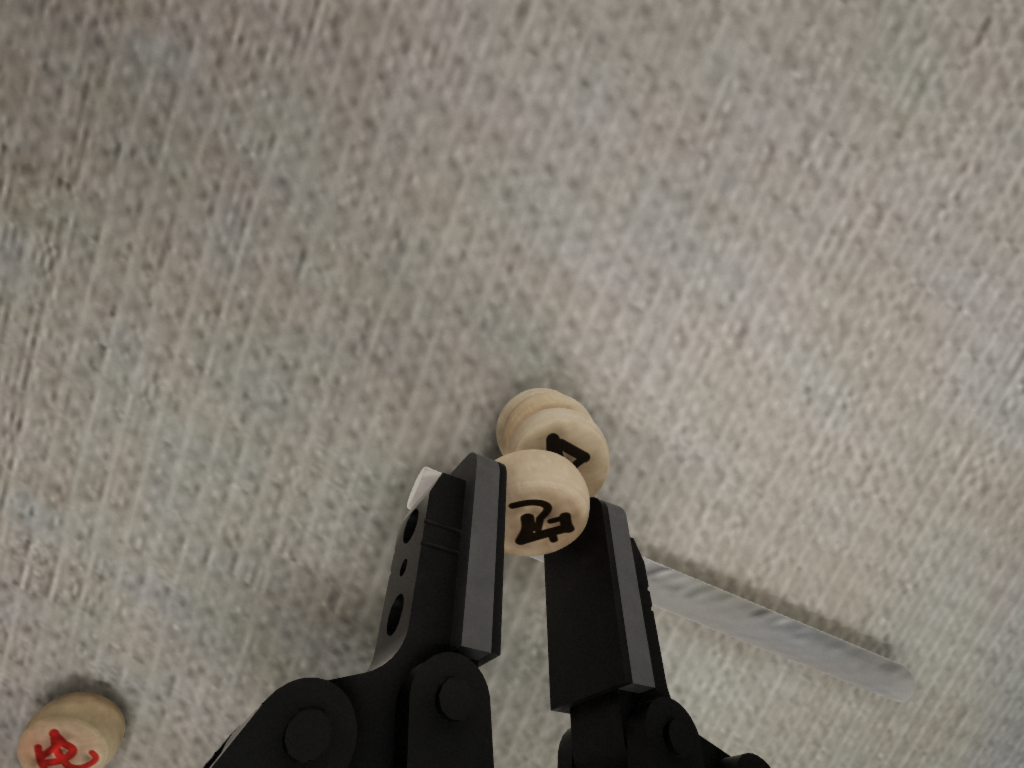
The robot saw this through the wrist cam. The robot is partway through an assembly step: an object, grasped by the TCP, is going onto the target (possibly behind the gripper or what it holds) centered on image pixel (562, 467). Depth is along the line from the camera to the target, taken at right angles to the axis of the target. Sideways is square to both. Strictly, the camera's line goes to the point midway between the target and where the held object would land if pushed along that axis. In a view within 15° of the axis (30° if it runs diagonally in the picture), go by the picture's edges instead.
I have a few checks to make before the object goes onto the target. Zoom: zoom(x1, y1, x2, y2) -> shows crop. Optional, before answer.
zoom(390, 320, 650, 580)
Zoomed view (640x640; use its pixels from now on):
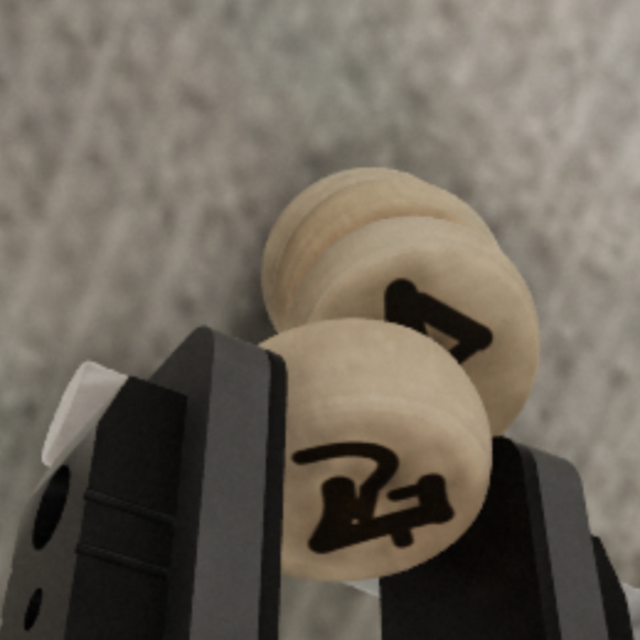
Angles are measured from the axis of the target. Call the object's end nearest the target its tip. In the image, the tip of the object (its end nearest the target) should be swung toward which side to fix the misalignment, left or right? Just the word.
left
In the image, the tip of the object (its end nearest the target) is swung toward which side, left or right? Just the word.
right
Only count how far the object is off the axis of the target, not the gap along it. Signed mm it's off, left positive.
8.7 mm
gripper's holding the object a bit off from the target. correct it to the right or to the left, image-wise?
to the right
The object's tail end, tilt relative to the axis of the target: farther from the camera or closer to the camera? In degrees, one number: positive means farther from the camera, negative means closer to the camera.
21
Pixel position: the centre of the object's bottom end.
[339, 405]
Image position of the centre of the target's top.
[423, 363]
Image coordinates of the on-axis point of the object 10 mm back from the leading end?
[351, 492]
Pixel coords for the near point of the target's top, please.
[377, 257]
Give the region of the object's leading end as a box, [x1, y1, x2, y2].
[209, 309, 468, 489]
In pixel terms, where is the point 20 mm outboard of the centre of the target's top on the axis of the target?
[475, 457]
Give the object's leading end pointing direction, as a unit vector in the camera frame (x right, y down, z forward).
[-0.07, -0.59, 0.80]
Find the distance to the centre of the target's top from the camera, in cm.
12.6 cm
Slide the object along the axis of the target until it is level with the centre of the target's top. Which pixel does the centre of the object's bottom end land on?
[331, 381]
